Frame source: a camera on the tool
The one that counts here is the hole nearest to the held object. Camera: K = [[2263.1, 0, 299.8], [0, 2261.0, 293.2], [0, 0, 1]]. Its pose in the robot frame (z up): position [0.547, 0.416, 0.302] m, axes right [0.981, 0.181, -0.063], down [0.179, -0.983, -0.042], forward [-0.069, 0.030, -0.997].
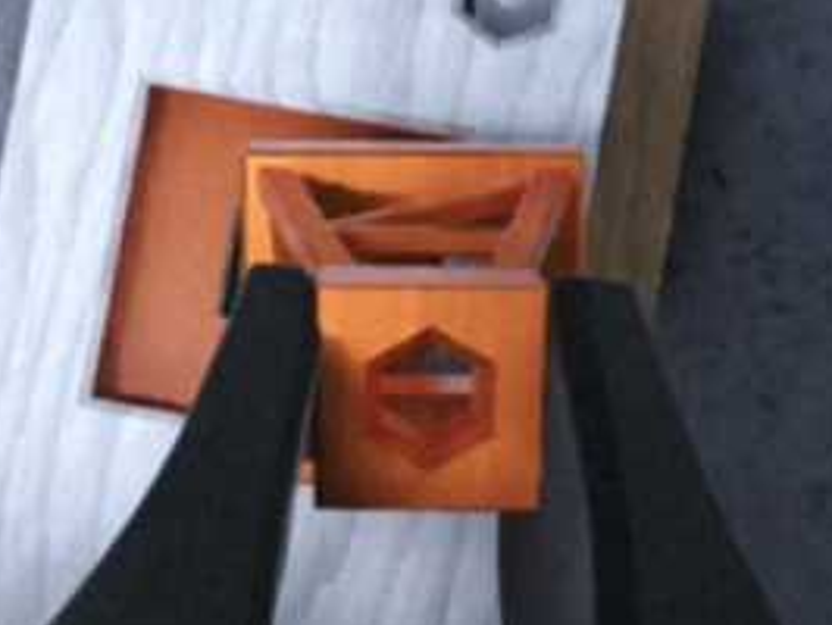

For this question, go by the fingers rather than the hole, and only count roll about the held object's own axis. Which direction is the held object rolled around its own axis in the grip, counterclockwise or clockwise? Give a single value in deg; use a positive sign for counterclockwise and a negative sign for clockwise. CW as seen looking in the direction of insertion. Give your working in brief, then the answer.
Across its leading end, its midline runs from (243, 304) to (572, 306)
Square in the fingers, that would run from (244, 286) to (570, 323)
So it's rolled about 6° counterclockwise
Answer: +6

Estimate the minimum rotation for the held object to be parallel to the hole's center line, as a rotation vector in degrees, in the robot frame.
[-11, -5, 0]

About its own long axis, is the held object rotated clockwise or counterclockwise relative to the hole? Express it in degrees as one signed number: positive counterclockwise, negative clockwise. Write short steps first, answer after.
Across its leading end, its midline runs from (243, 304) to (572, 306)
Matched to the hole, that would run from (245, 276) to (569, 333)
So it's rolled about 10° counterclockwise
Answer: +10

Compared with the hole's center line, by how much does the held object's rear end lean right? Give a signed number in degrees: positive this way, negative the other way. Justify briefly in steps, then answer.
Leading end at (407, 305)
30 mm back along its center line: (423, 370)
If it were straight, that would be at (401, 290)
The difference has a component of 21.3 px right
At about 12.83 px/mm, that's 21.3 / 12.83 = 1.7 mm
Its rear end leans asin(1.7 / 30) = 3° that way, so its leading end points left
Answer: +3

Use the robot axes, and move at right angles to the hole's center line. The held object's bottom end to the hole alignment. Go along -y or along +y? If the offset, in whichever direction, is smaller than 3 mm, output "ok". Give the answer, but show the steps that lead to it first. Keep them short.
Move right ≈ -12.6 mm, along [0.98, 0.18, 0.00]
Move down in the image ≈ -3.9 mm, along [0.18, -0.98, 0.00]
y: -12.6 × 0.18 + -3.9 × -0.98 = 1.6 mm
Answer: ok

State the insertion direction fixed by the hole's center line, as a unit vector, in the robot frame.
[0.00, 0.00, -1.00]

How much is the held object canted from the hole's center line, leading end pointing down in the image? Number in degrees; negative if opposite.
-12

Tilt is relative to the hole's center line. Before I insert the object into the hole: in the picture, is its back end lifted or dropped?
Dropped

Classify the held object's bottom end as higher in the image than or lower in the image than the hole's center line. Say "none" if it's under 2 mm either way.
lower

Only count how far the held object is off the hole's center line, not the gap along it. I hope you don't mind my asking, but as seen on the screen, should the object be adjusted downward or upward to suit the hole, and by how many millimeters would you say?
Upward, 3.9 mm
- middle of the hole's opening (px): (276, 267)
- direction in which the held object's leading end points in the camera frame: [0.01, -0.16, 0.99]

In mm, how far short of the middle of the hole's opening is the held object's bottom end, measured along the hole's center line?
Can't tell exactly from nearly end-on: about 0 to 16 mm. A side view would help.
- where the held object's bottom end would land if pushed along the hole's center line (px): (409, 308)
